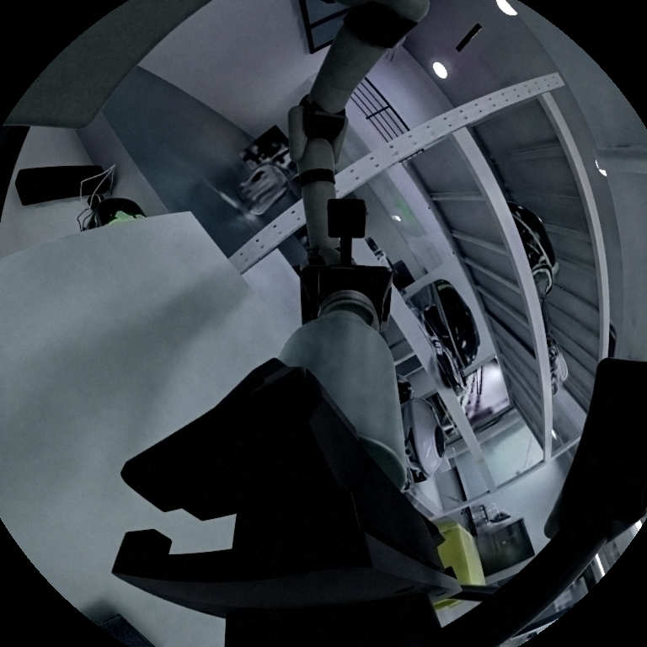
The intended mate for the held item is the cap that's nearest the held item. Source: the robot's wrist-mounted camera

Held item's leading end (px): (342, 335)
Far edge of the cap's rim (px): (347, 356)
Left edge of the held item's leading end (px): (315, 334)
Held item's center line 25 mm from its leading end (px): (339, 352)
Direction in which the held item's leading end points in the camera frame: [0.14, -0.44, 0.89]
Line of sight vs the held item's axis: 29 degrees
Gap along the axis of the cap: 5.1 mm
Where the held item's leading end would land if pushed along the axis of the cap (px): (342, 332)
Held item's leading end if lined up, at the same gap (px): (347, 333)
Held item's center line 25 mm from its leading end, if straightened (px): (341, 351)
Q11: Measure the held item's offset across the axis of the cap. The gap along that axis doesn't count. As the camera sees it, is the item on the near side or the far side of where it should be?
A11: the far side
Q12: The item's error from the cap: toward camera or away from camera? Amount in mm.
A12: Away from camera, 1.7 mm.
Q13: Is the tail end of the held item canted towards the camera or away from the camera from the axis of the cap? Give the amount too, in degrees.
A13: 2 degrees away
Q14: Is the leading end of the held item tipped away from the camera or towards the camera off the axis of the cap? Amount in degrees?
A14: 2 degrees towards
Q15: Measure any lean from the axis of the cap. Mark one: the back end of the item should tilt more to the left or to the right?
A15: right
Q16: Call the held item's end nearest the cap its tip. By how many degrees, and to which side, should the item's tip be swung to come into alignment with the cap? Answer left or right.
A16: 4 degrees, left
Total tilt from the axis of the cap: 4 degrees
